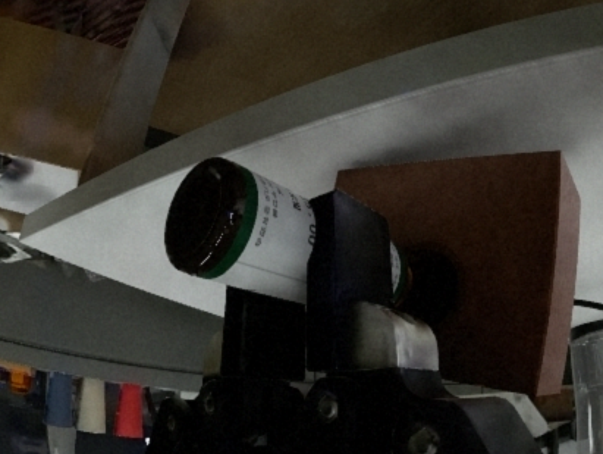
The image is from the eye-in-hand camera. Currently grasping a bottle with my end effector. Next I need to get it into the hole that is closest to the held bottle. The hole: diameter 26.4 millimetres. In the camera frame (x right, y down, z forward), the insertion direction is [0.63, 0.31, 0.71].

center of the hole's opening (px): (420, 288)
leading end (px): (390, 283)
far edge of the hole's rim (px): (389, 275)
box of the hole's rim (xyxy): [385, 249, 458, 329]
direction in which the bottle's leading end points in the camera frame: [0.63, 0.28, 0.72]
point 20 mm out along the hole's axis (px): (387, 274)
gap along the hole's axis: 10 mm
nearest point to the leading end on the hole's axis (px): (404, 281)

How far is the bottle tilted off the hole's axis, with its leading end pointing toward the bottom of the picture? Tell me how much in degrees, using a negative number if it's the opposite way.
-2

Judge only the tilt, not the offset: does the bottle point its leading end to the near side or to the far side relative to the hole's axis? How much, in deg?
1° to the far side

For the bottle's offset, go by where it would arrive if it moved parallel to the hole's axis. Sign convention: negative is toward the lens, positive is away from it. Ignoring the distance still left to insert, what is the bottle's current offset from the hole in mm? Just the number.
5

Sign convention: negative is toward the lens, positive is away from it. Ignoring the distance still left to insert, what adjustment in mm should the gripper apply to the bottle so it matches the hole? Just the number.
-5
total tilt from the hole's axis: 2°
